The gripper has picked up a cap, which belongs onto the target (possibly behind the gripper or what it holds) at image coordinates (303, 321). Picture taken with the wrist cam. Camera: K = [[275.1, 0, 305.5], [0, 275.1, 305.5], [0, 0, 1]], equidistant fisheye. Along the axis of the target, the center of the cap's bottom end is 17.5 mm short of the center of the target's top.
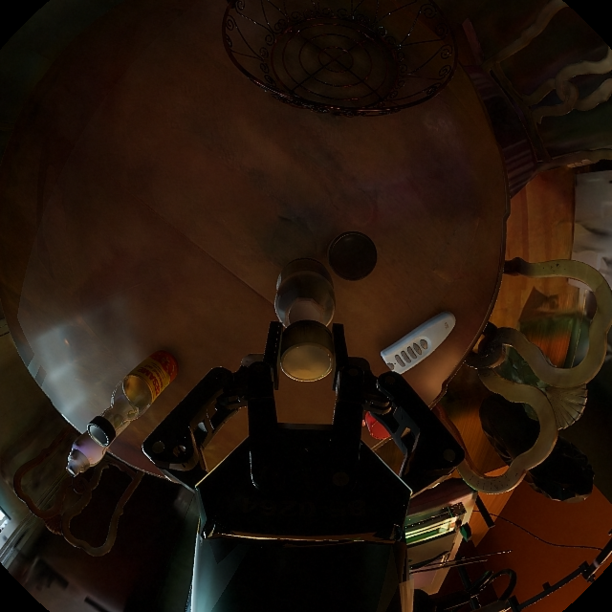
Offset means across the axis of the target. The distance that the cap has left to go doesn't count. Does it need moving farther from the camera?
No.

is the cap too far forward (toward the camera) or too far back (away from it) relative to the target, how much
too far back, 7.5 mm

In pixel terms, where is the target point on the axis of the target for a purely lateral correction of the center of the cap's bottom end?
x=303, y=330

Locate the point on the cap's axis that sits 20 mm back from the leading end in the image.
x=307, y=363

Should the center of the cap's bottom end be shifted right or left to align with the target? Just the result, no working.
left

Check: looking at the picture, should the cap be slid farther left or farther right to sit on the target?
Farther left

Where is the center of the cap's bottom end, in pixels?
x=306, y=341

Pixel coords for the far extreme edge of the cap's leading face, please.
x=306, y=360

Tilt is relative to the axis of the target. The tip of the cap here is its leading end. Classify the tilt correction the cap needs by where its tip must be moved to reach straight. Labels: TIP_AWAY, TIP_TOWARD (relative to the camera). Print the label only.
TIP_AWAY

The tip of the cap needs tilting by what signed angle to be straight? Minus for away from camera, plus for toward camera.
-19°

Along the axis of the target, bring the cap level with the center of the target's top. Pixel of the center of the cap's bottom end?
x=306, y=332
